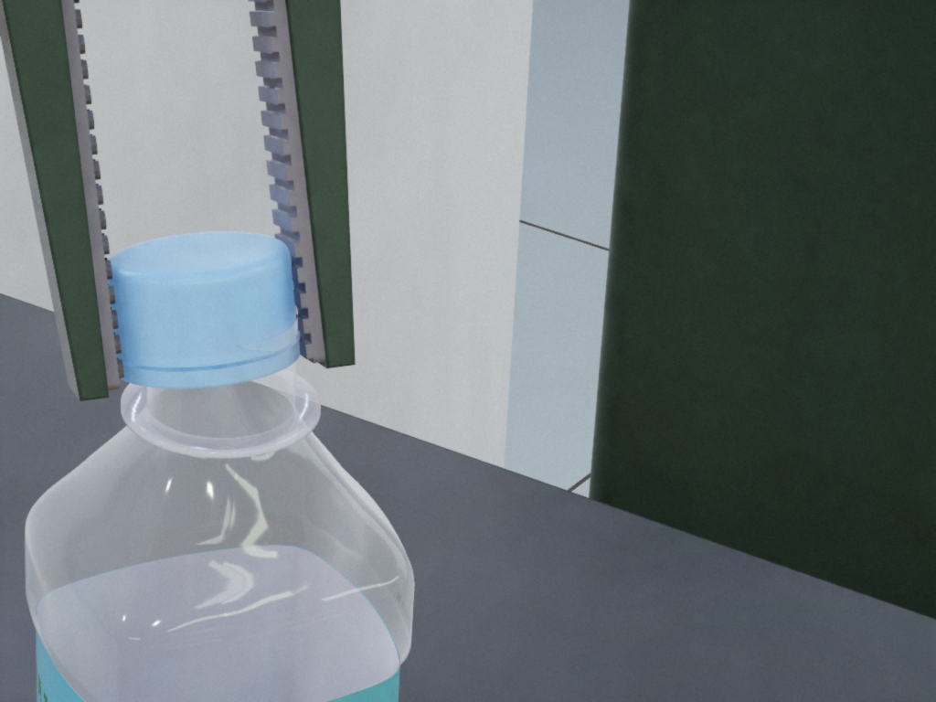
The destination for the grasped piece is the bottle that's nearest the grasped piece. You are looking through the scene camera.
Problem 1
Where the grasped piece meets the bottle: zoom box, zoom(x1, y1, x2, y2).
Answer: zoom(80, 160, 530, 610)
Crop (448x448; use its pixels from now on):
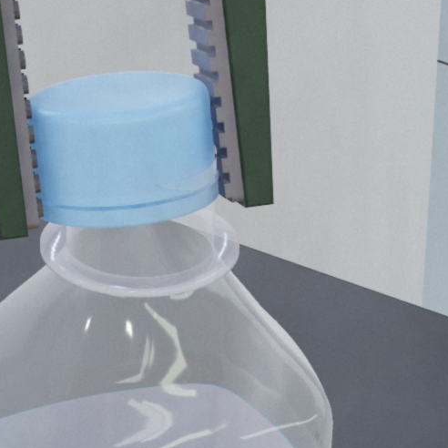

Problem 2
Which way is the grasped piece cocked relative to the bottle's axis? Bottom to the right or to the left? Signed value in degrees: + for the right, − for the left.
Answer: 6

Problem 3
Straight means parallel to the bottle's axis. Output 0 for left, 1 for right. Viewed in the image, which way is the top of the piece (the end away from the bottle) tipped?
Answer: 0

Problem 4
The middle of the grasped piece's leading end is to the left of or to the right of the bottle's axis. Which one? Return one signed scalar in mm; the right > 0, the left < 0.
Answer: -2.4

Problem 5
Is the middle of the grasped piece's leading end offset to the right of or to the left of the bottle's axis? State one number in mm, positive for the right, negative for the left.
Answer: -2.4

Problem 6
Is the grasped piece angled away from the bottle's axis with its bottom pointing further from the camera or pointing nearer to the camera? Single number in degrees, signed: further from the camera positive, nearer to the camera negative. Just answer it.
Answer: -12

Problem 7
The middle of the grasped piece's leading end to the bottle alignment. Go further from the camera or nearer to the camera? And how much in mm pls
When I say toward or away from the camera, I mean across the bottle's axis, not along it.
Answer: nearer, 0.5 mm

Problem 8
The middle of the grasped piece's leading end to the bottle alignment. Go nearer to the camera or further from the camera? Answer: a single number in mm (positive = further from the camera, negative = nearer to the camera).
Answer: -0.5

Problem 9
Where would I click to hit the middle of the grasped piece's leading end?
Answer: (126, 201)

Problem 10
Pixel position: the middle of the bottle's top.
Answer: (140, 240)

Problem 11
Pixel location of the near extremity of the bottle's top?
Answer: (139, 290)

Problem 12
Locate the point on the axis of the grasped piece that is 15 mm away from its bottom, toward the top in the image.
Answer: (117, 114)

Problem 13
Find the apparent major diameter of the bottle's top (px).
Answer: 200 px

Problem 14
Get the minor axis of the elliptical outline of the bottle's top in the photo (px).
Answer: 95 px

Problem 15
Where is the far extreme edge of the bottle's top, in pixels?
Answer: (140, 194)

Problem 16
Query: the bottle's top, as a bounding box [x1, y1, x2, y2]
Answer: [40, 194, 240, 289]

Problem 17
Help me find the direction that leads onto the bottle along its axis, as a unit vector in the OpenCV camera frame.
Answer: [-0.05, 0.88, 0.46]

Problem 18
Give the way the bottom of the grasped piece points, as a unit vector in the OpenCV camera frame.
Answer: [0.07, 0.96, 0.28]

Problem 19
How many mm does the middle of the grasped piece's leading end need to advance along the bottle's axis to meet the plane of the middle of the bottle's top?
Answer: 7.3 mm

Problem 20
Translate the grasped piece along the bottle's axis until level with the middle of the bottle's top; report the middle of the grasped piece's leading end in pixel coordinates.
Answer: (125, 239)

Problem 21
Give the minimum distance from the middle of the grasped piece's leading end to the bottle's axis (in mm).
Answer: 2.5 mm
